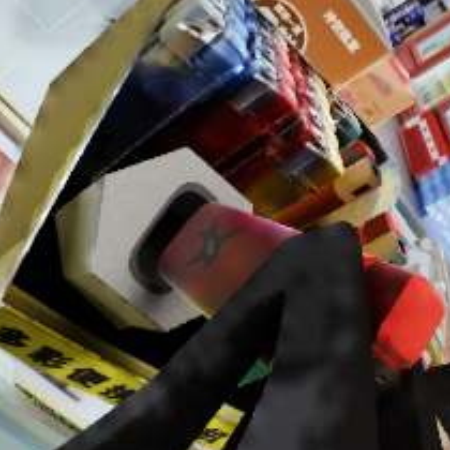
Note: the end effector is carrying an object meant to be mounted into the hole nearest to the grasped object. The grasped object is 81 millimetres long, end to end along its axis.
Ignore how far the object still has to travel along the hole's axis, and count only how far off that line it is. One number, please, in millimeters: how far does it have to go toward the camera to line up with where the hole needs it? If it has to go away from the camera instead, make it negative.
+1.5 mm
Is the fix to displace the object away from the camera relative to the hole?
No
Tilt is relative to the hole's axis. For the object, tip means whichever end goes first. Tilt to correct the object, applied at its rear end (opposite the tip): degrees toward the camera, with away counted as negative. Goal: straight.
-6°
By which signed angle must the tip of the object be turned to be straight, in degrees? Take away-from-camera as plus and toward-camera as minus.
-6°
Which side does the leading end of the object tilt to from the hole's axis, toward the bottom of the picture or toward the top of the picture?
Up
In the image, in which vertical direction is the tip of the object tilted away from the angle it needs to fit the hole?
Up
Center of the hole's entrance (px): (177, 237)
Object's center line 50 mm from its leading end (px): (287, 297)
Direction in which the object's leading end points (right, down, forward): [-0.35, -0.14, 0.93]
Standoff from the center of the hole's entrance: 5.9 mm
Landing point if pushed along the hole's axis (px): (183, 243)
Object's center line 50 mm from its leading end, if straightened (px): (302, 220)
